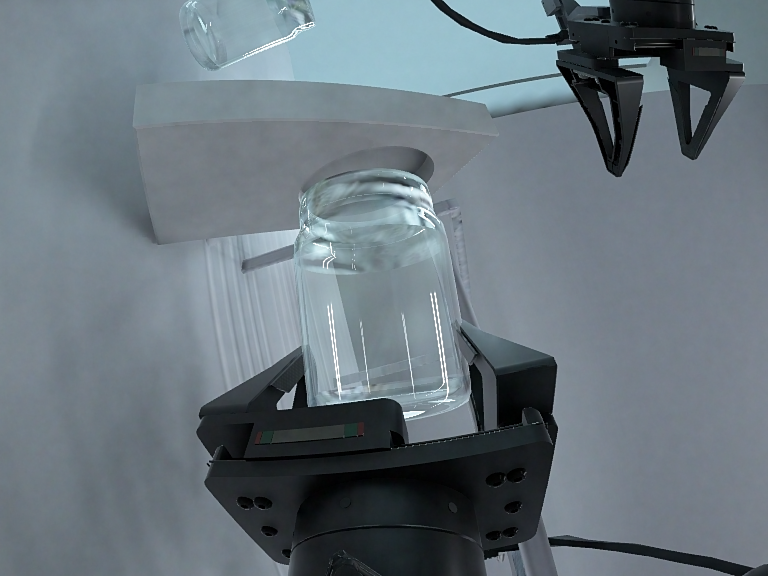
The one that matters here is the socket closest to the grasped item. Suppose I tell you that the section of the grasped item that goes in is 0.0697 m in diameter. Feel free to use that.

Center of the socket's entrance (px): (367, 185)
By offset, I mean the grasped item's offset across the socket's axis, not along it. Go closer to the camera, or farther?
Closer.
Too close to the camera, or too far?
Too far.
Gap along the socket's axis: 4.0 mm
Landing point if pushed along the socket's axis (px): (362, 193)
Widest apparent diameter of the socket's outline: 139 px
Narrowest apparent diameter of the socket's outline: 62 px
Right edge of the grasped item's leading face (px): (428, 190)
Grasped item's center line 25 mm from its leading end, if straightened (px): (376, 243)
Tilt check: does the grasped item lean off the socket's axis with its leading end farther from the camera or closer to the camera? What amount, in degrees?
1° farther
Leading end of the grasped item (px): (364, 199)
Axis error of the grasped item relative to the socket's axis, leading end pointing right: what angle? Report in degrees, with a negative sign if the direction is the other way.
+7
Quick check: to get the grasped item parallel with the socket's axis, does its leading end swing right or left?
Left
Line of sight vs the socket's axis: 64°
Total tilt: 7°
